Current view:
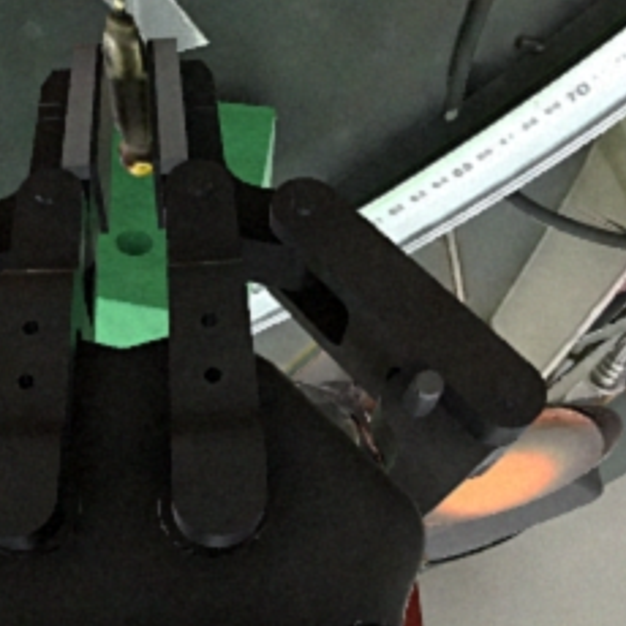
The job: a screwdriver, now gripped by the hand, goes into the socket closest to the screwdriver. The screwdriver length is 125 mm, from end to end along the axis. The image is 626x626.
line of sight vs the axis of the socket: 36°
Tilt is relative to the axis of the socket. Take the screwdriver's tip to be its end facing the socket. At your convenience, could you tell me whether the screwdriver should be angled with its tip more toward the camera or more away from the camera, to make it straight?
Toward
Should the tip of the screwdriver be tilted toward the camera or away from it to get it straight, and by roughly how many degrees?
Toward the camera, 4°
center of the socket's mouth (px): [134, 242]
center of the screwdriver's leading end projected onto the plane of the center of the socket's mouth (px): [146, 241]
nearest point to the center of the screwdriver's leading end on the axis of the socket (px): [125, 167]
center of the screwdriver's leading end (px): [139, 166]
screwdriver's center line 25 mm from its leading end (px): [131, 100]
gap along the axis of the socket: 32.3 mm
